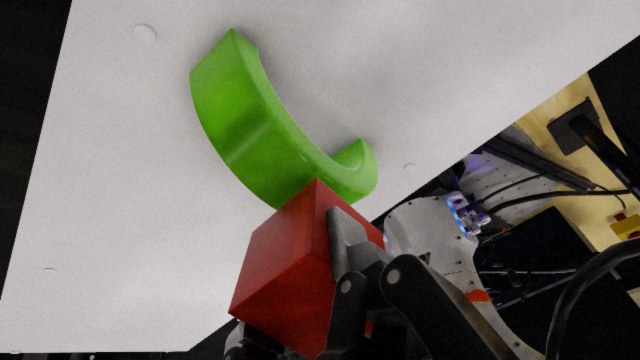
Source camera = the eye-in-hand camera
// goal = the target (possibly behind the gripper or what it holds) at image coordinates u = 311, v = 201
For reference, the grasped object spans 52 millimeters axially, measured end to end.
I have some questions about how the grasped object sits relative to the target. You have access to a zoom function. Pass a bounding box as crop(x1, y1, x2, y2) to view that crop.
crop(190, 110, 440, 360)
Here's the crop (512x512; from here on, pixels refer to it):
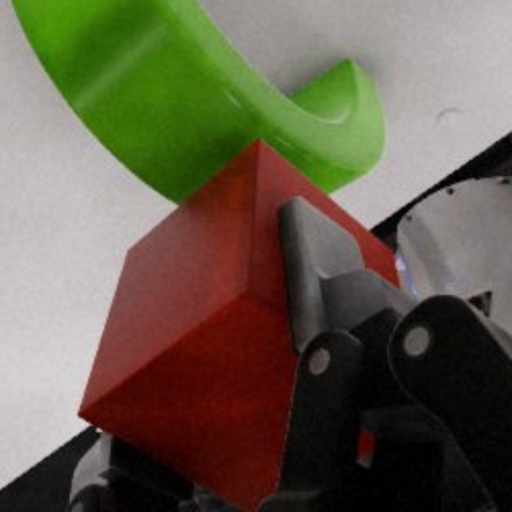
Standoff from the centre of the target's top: 20 mm
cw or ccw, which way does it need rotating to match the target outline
cw
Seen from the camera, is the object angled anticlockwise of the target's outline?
Yes
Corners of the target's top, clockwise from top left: (167, 204), (275, 132), (330, 167), (225, 230)
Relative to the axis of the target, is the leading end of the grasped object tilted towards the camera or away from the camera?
Away
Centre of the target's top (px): (248, 186)
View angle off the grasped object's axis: 41°
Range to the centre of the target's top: 18.9 cm
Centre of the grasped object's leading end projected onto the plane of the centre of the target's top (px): (249, 190)
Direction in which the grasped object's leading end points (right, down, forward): [0.02, -0.53, 0.85]
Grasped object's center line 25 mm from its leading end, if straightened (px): (276, 339)
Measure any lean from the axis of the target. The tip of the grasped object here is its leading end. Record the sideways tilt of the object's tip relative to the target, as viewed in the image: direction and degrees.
Right, 8°
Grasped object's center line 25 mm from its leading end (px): (257, 321)
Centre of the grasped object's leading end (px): (260, 250)
